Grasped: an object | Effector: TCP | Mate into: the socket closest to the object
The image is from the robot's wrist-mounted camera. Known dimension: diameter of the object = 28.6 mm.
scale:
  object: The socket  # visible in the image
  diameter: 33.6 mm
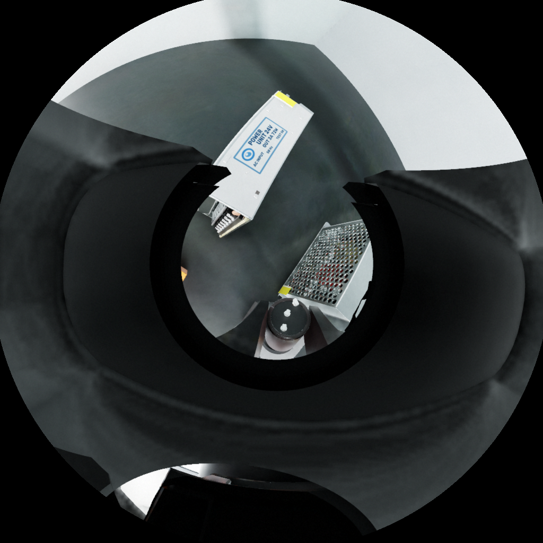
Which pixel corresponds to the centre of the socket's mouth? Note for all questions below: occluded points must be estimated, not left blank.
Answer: (278, 336)

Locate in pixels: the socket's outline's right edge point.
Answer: (297, 336)

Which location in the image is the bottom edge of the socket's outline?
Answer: (278, 354)

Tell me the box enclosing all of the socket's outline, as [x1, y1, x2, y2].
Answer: [260, 318, 296, 354]

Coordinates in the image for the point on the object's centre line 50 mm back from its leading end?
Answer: (289, 317)

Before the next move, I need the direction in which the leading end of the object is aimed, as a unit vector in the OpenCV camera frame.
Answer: [-0.05, 0.54, 0.84]

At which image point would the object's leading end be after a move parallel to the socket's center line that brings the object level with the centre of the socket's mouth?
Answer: (281, 334)

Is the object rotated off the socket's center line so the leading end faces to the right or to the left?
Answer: left

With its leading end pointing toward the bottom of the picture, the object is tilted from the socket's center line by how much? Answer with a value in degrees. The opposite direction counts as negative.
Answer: 25

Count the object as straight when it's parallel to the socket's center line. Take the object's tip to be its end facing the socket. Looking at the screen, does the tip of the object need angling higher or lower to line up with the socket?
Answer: Higher

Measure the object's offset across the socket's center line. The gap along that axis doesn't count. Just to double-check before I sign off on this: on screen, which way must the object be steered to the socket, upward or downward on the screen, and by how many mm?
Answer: Downward, 2 mm

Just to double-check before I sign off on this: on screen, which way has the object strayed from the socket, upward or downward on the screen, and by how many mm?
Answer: Upward, 2 mm
